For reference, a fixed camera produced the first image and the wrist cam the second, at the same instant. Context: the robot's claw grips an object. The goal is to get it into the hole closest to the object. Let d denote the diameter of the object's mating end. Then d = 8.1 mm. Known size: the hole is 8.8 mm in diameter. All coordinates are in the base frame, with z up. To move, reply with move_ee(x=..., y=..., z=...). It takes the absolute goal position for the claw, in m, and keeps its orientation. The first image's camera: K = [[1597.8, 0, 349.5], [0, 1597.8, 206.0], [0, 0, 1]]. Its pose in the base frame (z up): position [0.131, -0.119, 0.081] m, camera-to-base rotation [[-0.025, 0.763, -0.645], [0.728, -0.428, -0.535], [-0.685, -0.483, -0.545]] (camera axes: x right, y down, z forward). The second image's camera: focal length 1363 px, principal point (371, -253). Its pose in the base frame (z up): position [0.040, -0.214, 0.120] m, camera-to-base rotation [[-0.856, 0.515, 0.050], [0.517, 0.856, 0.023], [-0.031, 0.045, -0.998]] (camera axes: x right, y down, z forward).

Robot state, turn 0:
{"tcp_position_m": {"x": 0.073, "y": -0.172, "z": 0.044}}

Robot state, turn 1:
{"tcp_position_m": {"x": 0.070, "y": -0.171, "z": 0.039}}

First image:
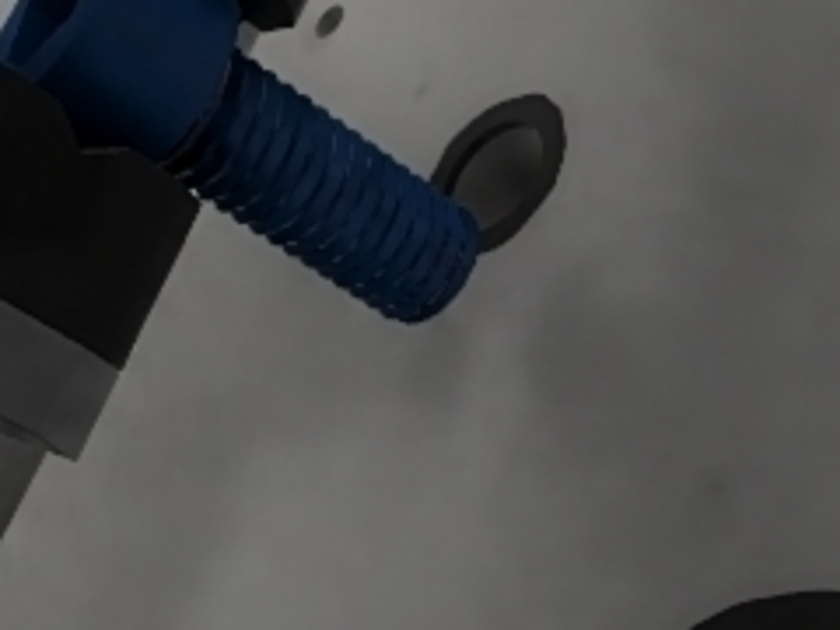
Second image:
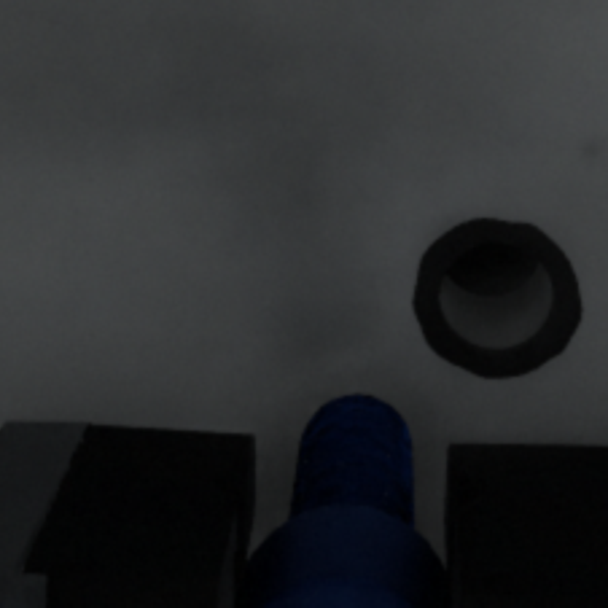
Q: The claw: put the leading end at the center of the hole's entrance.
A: move_ee(x=0.057, y=-0.172, z=0.031)

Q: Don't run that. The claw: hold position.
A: move_ee(x=0.070, y=-0.171, z=0.039)

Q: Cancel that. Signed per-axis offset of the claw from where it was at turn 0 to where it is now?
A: {"x": -0.003, "y": 0.001, "z": -0.005}
